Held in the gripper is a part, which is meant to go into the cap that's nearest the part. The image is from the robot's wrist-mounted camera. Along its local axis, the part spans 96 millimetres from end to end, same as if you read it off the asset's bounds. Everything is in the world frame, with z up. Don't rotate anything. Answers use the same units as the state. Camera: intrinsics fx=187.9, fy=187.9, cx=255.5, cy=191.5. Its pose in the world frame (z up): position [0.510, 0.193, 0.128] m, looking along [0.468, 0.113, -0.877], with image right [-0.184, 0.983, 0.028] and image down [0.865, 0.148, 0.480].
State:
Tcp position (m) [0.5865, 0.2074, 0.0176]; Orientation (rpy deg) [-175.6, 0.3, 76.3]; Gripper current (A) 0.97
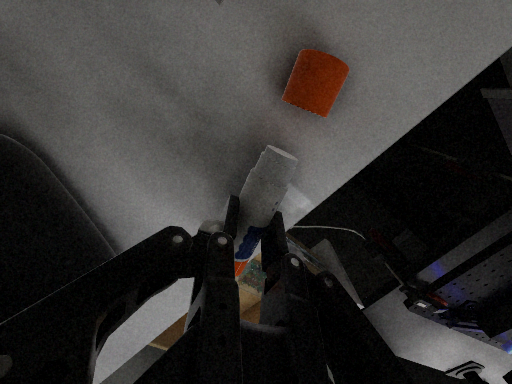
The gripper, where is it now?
[0.5865, 0.2074, 0.0176]
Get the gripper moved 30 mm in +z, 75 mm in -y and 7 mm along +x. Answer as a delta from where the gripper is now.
[0.0070, -0.0750, 0.0300]
